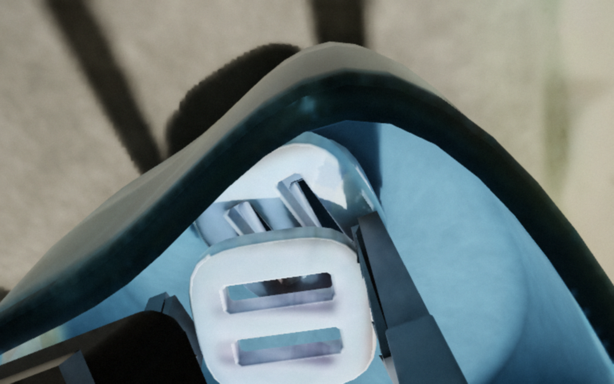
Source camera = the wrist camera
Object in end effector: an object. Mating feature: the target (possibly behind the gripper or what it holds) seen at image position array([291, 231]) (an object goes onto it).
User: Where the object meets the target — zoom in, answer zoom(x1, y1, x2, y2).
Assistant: zoom(90, 34, 440, 384)
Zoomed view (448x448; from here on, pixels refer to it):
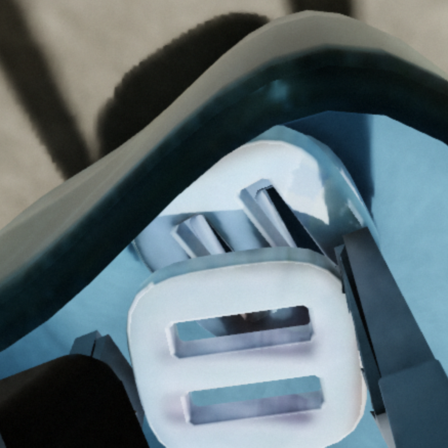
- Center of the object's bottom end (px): (249, 349)
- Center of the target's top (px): (257, 253)
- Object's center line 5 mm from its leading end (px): (247, 363)
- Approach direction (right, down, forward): [0.04, -0.51, 0.86]
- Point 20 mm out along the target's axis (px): (249, 328)
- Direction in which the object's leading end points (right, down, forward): [0.01, -0.29, 0.96]
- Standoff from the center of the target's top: 0.0058 m
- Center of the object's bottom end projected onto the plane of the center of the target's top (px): (251, 328)

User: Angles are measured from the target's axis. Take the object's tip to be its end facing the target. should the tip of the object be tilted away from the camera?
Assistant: no

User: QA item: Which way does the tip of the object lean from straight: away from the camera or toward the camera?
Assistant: The tip leans 14° away from the camera.

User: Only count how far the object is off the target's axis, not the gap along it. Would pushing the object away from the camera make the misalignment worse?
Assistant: Yes
